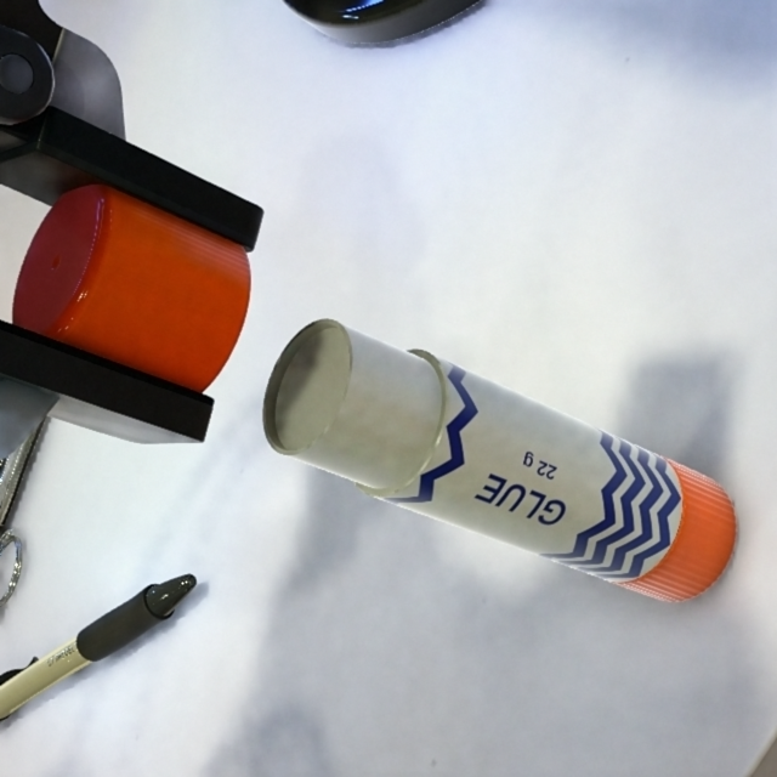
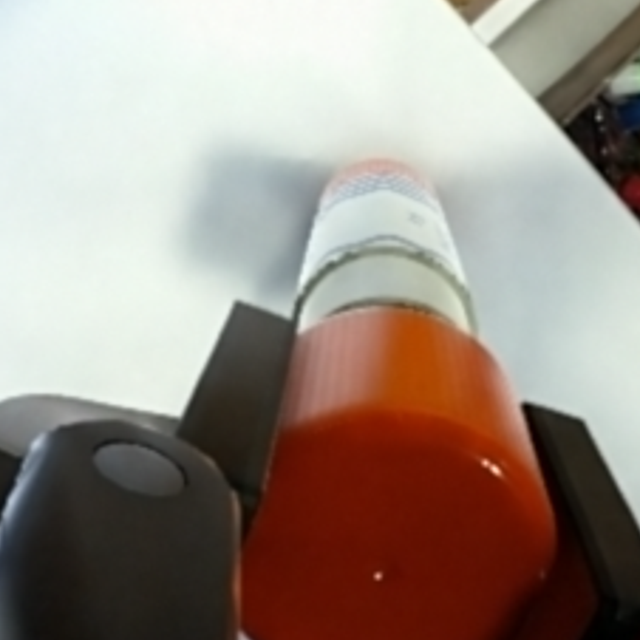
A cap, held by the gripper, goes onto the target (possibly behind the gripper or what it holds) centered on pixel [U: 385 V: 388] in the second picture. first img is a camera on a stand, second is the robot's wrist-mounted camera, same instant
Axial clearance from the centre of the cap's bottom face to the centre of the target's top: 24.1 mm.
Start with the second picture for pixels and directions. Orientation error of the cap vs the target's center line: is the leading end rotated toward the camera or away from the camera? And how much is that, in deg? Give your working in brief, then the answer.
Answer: If it were straight, the cap would be seen about 25° from end-on
It's seen about 25° from end-on
Its tail end leans 25 - 25 = 0°
Answer: 0°
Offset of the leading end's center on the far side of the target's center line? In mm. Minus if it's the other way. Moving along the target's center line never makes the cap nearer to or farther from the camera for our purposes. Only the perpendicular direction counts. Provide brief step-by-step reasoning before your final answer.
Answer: The second picture: leading end at [382, 437], target at [385, 388]
The first picture: leading end at [199, 322], target at [306, 386]
Let g be the gap along the axis, d the offset away from the second picture's camera, and s the offset to the right in the second picture
s ≈ -0.4 mm
In the second picture it looks 4.9 mm out along the axis: 0.37 g + 0.93 d = 4.9
In the first picture it looks 18.5 mm out along the axis: 0.84 g + 0.43 d - 0.32 s = 18.5
Solving: g = 24.1 mm, d = -4.3 mm
Answer: -4.3
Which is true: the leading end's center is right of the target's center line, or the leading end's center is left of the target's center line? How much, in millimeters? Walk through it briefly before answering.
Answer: Leading end at [382, 437], target at [385, 388]
Gap along the axis ≈ 24.1 mm
Pushed straight on, it lands at [380, 354]
Its miss has a component of 3.5 px left
Scale that way ≈ 8.3 px/mm
Offset = 3.5 / 8.3 = 0.4 mm
Answer: Left, 0.4 mm
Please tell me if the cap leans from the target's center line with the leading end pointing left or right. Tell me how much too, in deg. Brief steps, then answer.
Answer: Leading end at [382, 437]
20 mm back along its center line: [383, 541]
If it were straight, that would be at [384, 540]
The difference has a component of 1.0 px left
At about 12.67 px/mm, that's 1.0 / 12.67 = 0.1 mm
Its tail end leans asin(0.1 / 20) = 0° that way
Answer: 0°
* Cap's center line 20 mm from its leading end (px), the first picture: [83, 274]
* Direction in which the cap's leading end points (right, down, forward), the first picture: [0.75, 0.32, 0.58]
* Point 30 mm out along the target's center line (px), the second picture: [388, 505]
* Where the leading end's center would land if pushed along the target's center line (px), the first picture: [323, 373]
